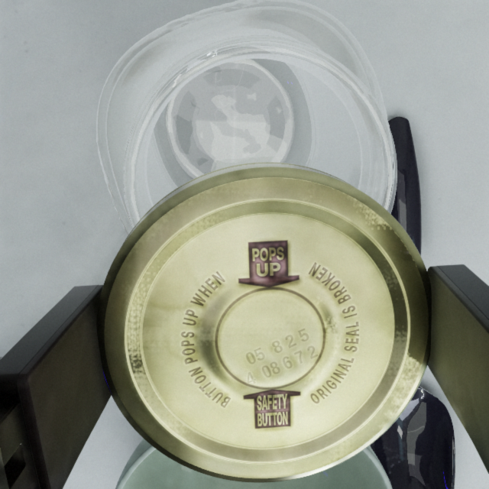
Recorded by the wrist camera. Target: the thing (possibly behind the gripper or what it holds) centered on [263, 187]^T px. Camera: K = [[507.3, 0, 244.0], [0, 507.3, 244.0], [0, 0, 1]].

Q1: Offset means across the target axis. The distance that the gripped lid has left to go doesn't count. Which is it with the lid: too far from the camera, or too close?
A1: Too far from the camera, 25.6 mm.
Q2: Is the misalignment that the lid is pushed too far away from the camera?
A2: Yes
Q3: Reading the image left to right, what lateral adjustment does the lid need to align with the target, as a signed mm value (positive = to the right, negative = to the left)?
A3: +8.3 mm
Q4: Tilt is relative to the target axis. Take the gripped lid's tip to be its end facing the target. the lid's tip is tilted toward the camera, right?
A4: no
